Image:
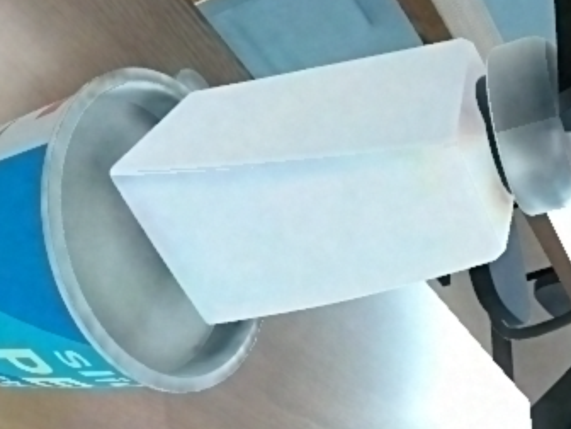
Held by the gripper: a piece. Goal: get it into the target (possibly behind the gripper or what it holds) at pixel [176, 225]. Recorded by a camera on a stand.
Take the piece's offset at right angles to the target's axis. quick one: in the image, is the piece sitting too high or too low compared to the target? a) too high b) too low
a
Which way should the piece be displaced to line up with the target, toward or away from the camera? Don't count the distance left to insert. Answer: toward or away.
toward
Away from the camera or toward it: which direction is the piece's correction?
Toward the camera.
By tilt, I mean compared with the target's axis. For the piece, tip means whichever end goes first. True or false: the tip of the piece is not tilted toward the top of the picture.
False
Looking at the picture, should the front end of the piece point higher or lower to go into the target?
lower
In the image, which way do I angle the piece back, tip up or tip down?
Tip down
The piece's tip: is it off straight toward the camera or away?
Away, by 3.6°.
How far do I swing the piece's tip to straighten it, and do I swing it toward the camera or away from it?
3.6°, toward the camera
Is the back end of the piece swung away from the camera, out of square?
No
